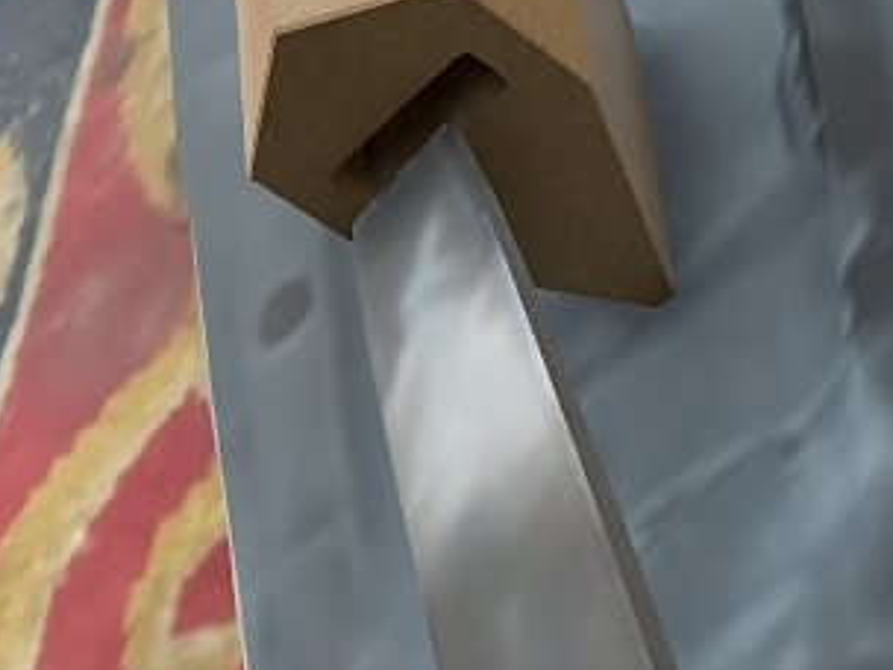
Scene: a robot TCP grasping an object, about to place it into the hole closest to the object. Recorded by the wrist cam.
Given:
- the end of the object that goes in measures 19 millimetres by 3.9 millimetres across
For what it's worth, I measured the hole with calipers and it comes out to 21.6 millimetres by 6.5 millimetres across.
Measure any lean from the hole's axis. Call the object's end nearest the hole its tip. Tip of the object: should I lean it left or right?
Right.
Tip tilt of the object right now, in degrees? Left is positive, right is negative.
+6.2°
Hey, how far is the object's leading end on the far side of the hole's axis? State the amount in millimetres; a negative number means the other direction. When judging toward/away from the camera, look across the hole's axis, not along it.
2.4
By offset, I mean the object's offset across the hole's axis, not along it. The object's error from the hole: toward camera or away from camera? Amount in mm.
Away from camera, 2.4 mm.
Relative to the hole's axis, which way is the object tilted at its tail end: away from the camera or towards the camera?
Towards
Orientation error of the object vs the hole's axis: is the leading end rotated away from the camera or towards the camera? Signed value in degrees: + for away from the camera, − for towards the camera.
9.1
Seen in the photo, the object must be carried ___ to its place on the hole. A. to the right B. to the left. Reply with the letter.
A
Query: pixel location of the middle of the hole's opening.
[417, 131]
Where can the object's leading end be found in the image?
[405, 178]
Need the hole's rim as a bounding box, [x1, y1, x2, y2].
[324, 48, 513, 210]
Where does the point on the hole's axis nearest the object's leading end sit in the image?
[420, 158]
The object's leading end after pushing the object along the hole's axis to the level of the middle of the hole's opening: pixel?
[403, 152]
